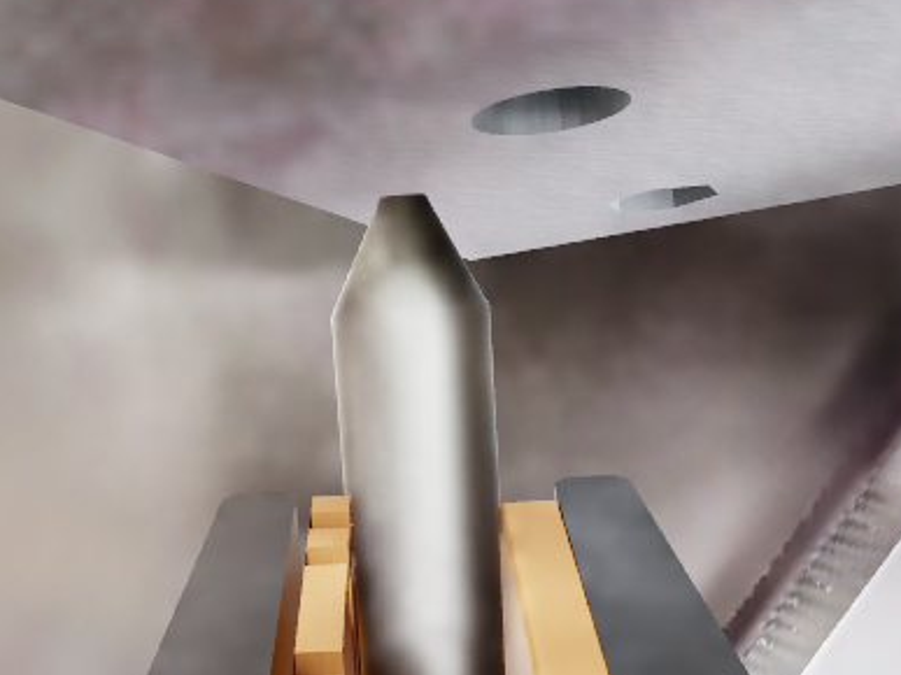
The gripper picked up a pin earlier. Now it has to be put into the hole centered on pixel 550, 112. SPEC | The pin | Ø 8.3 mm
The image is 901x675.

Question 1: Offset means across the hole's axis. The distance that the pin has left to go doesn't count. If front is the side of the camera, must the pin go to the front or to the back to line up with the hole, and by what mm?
To the back, 8 mm.
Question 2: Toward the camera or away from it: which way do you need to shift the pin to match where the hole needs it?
Away
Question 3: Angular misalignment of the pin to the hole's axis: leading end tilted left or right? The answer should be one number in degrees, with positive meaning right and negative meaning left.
3
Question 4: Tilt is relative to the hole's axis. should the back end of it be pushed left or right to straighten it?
right
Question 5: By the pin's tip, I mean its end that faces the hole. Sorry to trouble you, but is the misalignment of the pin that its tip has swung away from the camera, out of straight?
No
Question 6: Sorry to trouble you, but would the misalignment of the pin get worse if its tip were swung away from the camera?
No
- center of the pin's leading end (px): x=402, y=196
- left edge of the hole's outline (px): x=470, y=123
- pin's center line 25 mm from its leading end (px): x=432, y=656
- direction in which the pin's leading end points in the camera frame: [-0.07, -0.98, -0.16]
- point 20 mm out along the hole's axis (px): x=585, y=459
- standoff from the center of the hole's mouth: 5 mm
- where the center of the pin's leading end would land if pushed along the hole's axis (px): x=392, y=94
